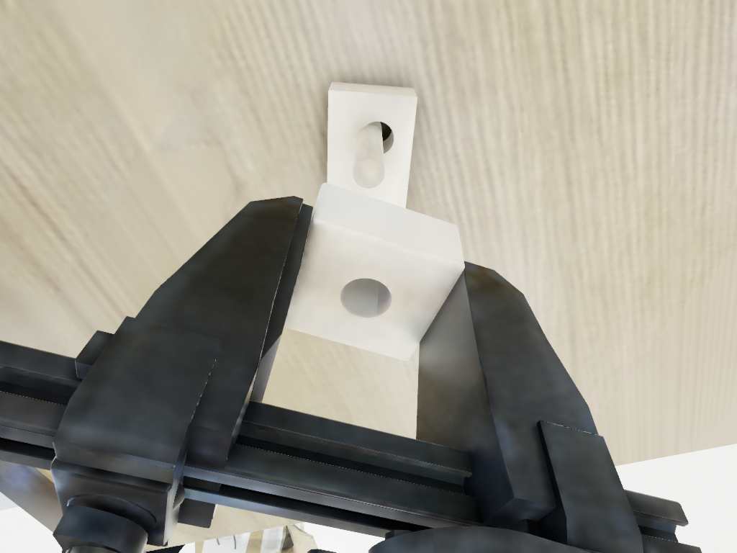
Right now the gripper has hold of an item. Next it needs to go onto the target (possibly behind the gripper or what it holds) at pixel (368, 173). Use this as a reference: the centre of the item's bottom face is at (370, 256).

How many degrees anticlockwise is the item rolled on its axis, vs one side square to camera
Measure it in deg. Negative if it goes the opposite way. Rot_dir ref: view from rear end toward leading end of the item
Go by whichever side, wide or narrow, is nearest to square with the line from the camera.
-14.2
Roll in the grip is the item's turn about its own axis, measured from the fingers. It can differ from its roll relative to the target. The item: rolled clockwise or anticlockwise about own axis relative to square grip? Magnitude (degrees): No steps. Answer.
Clockwise, 0.3°
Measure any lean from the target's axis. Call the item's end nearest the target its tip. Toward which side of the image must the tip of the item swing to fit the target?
Left
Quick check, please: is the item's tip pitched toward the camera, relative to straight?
Yes
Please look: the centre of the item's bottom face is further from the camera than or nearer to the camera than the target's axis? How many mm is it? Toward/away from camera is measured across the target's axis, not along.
Further, 7.1 mm
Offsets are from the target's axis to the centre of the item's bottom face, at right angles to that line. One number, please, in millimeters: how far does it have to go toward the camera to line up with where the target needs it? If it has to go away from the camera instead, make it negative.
+7.1 mm
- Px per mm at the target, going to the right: 3.5
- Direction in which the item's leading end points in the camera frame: [0.06, -0.62, 0.78]
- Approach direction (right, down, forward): [0.01, -0.54, 0.84]
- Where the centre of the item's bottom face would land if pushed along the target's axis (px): (370, 197)
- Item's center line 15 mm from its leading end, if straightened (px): (370, 293)
